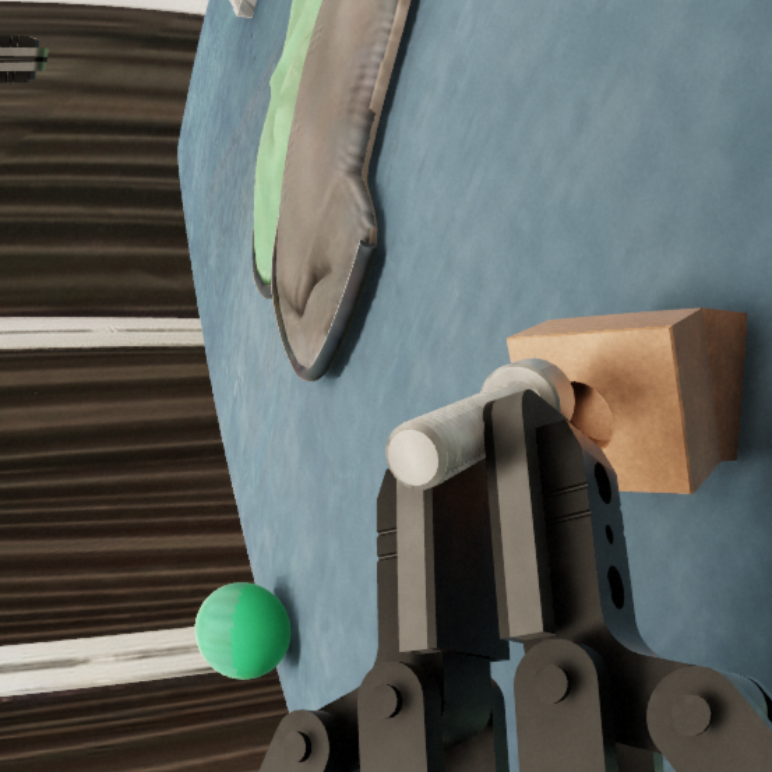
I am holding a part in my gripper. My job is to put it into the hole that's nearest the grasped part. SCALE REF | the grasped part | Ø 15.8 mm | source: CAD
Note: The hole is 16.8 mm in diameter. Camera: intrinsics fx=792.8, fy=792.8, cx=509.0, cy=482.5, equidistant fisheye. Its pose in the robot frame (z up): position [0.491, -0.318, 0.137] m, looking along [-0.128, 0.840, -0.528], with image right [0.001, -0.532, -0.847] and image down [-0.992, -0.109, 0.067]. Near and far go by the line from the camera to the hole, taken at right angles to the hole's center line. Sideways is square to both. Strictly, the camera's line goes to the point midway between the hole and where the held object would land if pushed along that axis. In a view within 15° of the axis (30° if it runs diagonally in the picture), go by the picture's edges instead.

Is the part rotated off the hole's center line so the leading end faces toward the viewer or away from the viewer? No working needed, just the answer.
Away
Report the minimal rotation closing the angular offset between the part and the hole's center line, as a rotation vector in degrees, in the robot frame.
[-10, -6, -6]
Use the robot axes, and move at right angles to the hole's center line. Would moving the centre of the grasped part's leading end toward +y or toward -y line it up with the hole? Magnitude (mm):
1.1 mm +y
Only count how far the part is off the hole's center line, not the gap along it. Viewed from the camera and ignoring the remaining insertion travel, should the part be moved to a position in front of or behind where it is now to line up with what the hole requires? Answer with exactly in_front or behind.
behind
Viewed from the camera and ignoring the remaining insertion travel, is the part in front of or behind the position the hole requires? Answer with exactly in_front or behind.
in_front
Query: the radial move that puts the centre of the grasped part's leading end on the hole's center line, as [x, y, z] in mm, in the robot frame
[-8.8, 1.1, -2.3]
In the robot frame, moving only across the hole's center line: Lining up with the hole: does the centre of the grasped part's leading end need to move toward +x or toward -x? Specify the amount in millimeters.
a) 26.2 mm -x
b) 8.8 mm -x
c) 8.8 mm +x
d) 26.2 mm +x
b
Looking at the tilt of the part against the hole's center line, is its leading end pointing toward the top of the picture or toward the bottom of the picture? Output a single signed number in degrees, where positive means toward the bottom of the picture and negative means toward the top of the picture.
1
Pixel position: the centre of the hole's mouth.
x=576, y=420
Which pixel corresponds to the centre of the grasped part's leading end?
x=536, y=398
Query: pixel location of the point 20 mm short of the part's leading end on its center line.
x=496, y=417
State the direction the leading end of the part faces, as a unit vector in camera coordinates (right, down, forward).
[0.37, -0.26, 0.89]
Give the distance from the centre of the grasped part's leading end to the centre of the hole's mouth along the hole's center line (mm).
14.5
